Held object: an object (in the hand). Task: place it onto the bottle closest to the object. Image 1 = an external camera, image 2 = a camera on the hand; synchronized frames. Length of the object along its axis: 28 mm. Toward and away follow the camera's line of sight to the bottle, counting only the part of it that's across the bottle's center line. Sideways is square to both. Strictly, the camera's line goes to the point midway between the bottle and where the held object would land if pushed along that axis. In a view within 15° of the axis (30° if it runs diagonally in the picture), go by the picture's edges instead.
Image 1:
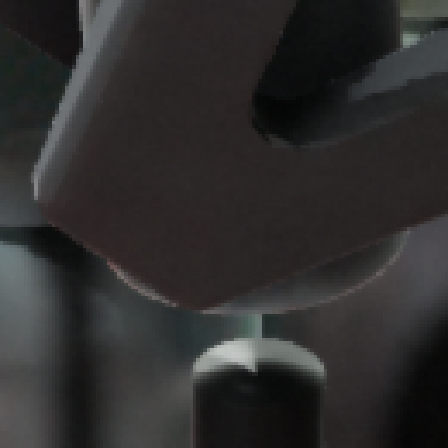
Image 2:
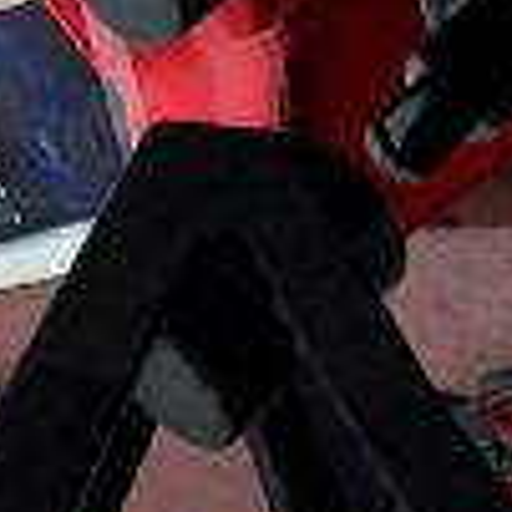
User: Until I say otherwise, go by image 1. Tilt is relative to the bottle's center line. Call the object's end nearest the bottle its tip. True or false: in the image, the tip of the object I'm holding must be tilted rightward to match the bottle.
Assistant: False
